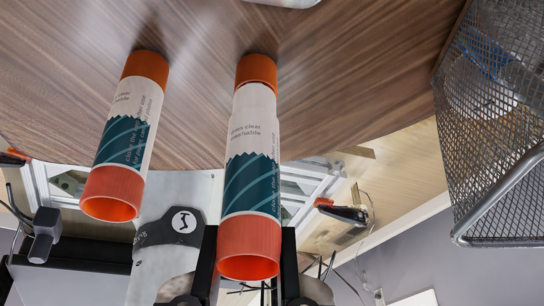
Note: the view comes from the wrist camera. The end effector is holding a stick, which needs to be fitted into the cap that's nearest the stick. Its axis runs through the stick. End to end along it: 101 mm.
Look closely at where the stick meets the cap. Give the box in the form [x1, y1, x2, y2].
[130, 0, 360, 230]
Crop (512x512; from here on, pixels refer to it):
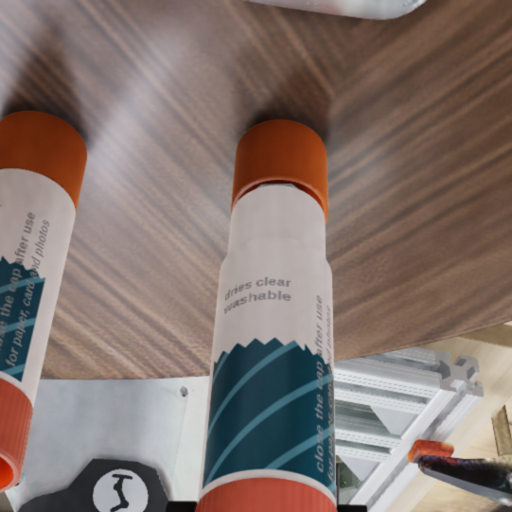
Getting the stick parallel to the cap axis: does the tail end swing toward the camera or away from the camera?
away
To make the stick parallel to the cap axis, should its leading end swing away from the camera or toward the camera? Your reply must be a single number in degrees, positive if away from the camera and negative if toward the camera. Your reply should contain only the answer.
-4
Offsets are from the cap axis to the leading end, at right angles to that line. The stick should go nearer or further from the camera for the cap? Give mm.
Further, 11.7 mm.
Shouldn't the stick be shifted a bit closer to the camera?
No
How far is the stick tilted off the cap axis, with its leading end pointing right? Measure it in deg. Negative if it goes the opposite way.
1
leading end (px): [278, 211]
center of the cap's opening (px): [279, 212]
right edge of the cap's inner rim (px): [324, 213]
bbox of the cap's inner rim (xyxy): [235, 179, 324, 242]
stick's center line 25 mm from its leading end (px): [275, 283]
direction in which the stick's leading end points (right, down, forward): [0.00, -0.77, 0.64]
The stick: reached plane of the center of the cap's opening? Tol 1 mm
no
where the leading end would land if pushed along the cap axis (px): [279, 180]
